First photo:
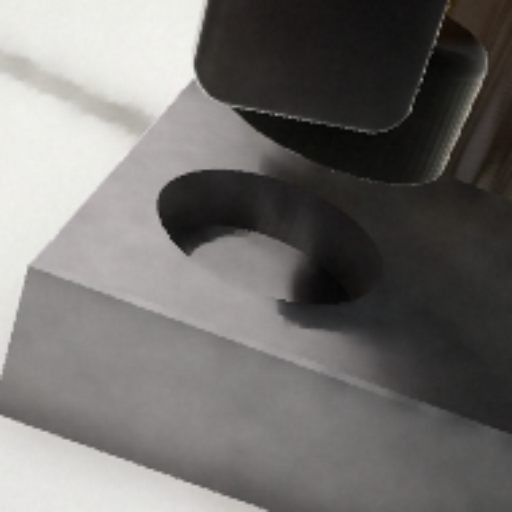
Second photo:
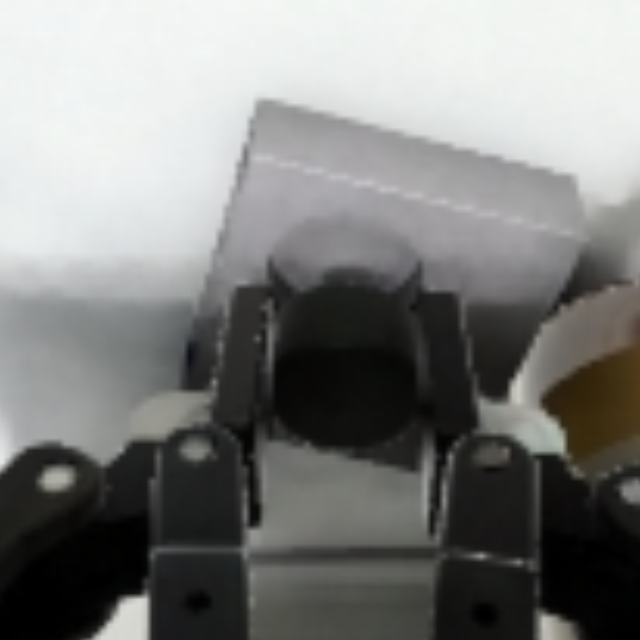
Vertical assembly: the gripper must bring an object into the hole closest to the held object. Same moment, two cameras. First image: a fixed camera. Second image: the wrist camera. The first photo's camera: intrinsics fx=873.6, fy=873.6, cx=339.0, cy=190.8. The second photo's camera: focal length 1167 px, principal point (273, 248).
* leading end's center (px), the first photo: (332, 121)
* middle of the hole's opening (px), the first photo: (273, 230)
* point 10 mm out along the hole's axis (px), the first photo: (298, 163)
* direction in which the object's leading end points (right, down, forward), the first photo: [-0.38, 0.84, 0.40]
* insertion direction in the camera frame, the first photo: [-0.35, 0.84, 0.41]
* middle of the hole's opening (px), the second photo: (344, 276)
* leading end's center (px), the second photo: (344, 341)
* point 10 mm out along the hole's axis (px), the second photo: (343, 310)
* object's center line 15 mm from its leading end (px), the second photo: (343, 401)
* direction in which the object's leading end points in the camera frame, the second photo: [0.06, -0.64, 0.77]
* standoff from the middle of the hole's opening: 16.2 mm
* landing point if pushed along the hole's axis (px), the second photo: (345, 285)
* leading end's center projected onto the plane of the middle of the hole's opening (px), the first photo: (289, 232)
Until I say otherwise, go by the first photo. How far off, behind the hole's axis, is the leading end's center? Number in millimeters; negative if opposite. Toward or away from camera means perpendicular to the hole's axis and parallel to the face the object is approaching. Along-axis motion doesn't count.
1.0
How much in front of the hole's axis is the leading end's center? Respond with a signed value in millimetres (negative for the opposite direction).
-1.0
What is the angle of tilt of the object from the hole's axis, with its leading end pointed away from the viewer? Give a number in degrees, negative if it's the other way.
-1
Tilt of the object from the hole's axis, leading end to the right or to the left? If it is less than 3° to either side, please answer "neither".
neither
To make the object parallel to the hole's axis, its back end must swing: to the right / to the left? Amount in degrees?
left, 2°
